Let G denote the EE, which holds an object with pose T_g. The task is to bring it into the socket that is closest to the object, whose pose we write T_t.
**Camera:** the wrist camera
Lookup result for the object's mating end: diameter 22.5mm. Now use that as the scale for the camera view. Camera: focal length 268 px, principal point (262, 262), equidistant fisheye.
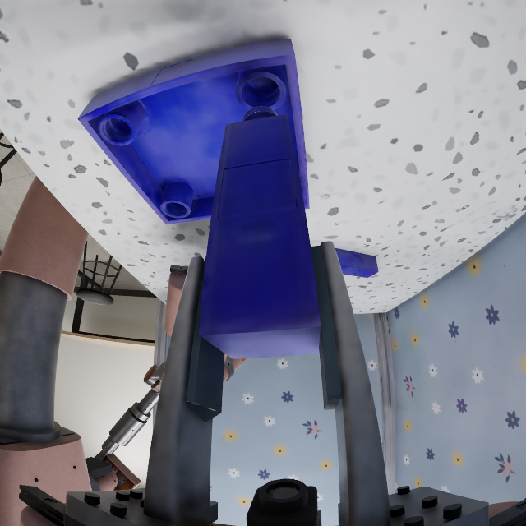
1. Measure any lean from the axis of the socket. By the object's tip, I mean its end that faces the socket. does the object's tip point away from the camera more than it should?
yes

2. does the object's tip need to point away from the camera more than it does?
no

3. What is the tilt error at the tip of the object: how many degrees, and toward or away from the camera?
8° away from the camera

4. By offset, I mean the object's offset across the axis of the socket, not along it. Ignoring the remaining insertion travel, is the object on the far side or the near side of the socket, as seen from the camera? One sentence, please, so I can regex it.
It is on the far side.

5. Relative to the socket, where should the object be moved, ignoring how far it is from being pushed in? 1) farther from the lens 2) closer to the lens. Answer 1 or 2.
2
